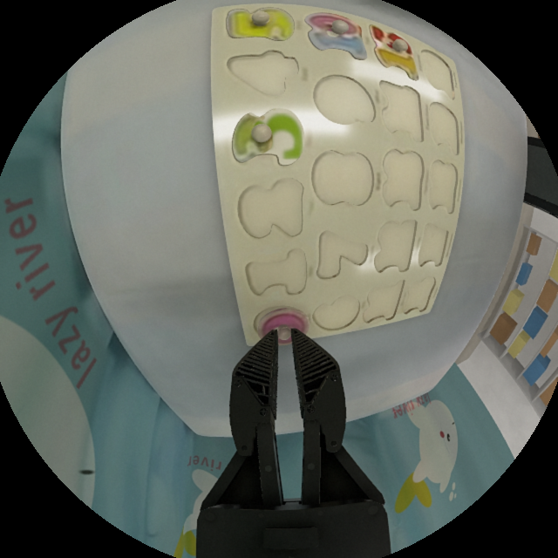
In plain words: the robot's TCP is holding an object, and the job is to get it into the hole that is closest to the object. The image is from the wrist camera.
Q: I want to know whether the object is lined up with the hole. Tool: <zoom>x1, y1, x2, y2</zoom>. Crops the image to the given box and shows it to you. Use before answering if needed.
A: <zoom>220, 270, 330, 380</zoom>
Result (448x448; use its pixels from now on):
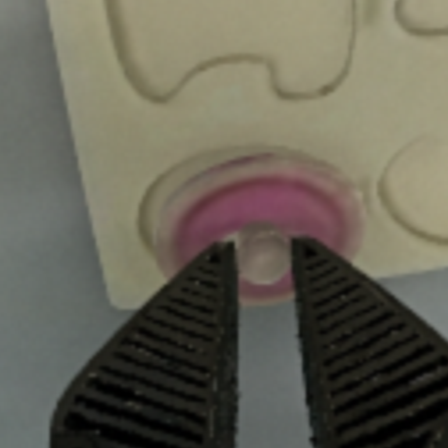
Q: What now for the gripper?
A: Tilt the object's back end 3° farther from the camera, pivoting on its leading end. Shift the object 3.3 mm left. Then slide it straight in.
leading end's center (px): (260, 232)
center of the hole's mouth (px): (242, 218)
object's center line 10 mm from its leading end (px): (268, 263)
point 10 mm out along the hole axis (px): (247, 250)
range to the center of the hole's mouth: 18.1 cm
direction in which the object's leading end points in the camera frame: [-0.14, -0.44, 0.89]
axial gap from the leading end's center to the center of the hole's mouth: 5.3 mm
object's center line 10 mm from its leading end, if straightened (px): (267, 265)
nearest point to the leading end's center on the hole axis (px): (245, 235)
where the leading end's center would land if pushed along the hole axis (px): (257, 215)
